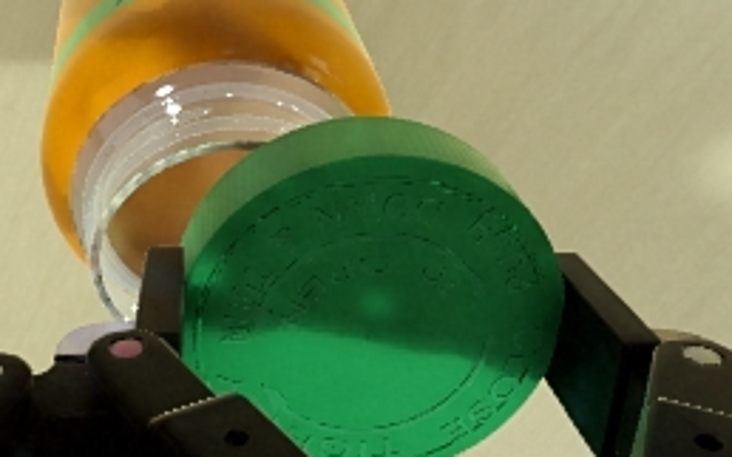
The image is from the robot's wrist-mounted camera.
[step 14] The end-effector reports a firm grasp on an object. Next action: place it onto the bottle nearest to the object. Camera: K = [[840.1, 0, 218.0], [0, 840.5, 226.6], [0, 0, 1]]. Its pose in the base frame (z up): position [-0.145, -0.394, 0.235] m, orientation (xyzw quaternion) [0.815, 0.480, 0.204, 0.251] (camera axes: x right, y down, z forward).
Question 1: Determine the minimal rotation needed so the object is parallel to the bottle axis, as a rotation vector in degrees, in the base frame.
[1, 10, 0]
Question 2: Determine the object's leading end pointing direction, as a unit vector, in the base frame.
[0.18, -0.03, -0.98]
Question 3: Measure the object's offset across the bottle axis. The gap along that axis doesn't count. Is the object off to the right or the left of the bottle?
It's off to the right.
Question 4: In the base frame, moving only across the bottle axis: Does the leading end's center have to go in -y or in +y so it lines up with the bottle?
-y
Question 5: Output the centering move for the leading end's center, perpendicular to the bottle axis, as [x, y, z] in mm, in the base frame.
[-3.7, -22.4, 0.0]
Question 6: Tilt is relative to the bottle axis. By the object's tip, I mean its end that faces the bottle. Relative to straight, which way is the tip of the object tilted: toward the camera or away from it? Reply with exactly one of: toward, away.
away
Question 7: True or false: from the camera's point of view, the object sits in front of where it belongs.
True
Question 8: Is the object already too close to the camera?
Yes
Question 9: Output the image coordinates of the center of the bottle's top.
(234, 263)
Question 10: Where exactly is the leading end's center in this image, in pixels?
(352, 284)
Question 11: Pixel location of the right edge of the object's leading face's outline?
(530, 244)
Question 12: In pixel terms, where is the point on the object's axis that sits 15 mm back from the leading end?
(366, 327)
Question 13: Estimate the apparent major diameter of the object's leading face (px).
360 px
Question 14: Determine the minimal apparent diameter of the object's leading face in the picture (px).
301 px
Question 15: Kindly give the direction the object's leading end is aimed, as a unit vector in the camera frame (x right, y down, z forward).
[-0.03, -0.46, 0.89]
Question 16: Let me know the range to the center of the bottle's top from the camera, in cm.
18.2 cm
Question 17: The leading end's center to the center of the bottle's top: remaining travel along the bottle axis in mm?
16.8 mm
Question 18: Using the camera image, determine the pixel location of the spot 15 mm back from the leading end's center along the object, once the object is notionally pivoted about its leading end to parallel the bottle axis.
(370, 338)
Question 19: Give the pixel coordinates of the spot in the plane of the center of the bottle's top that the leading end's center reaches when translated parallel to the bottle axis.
(335, 232)
